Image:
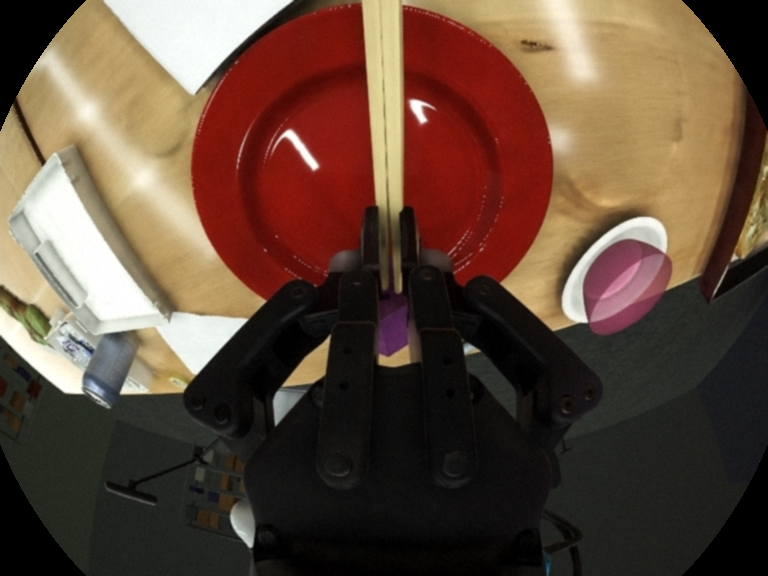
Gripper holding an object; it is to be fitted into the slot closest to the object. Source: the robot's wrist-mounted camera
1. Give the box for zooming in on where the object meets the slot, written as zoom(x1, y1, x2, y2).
zoom(340, 210, 440, 310)
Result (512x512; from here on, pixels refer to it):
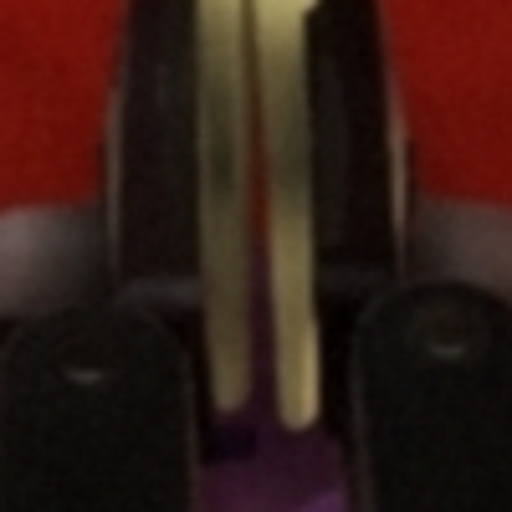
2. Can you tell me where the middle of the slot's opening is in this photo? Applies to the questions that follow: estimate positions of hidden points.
[197, 446]
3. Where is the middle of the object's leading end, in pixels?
[264, 406]
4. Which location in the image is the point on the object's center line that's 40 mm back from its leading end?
[256, 96]
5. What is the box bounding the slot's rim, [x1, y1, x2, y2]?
[138, 422, 258, 471]
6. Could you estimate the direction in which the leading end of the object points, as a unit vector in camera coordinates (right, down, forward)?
[0.04, 0.70, 0.72]
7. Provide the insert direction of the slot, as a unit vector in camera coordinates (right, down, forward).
[0.13, 0.70, 0.70]
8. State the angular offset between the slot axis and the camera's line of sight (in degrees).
44.3°
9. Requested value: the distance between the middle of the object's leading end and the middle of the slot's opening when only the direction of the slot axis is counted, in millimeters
4 mm
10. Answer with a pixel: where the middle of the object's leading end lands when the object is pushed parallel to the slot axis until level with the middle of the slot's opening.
[268, 429]
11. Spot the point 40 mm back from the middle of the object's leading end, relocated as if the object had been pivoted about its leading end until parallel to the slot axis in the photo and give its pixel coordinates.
[212, 94]
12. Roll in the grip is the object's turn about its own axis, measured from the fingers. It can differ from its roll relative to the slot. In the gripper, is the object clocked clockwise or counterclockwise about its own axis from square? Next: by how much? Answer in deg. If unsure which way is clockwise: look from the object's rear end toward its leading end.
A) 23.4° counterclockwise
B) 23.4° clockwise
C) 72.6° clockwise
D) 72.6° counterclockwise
B
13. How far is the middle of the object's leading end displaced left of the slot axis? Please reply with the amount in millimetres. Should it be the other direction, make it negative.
-8
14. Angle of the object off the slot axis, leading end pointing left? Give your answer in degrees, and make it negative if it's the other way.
5.5
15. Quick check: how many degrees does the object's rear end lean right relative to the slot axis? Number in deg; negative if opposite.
5.5
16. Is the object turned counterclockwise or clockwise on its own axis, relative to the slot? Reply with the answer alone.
Clockwise
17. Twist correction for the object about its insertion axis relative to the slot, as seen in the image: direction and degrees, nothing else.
counterclockwise 26.0°
